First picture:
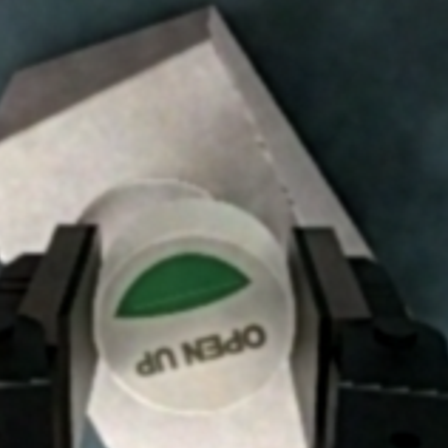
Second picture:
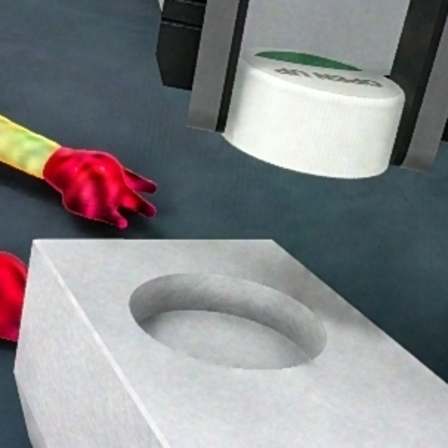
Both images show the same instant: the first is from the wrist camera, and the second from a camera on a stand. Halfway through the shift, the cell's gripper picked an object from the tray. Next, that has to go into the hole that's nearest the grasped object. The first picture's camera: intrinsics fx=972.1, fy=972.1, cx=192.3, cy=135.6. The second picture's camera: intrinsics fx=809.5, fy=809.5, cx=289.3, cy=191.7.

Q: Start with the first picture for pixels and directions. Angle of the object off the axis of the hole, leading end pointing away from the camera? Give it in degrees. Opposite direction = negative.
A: -4
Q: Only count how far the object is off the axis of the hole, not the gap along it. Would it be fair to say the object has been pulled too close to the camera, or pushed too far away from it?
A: pulled
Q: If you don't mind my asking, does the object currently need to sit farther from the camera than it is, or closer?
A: farther
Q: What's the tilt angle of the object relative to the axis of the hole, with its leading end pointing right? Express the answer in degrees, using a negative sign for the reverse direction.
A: 0
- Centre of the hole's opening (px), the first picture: [156, 267]
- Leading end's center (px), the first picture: [194, 288]
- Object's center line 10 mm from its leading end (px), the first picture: [194, 315]
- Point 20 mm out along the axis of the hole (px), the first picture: [153, 303]
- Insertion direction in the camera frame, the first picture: [-0.01, -0.19, 0.98]
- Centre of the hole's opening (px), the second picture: [229, 316]
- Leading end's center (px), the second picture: [304, 144]
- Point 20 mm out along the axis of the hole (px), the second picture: [252, 216]
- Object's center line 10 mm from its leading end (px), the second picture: [316, 92]
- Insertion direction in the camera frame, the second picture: [-0.22, 0.93, 0.28]
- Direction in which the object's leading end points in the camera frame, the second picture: [-0.22, 0.91, 0.35]
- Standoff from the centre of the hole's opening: 32.9 mm
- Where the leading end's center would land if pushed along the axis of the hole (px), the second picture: [265, 305]
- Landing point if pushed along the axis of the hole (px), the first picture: [192, 231]
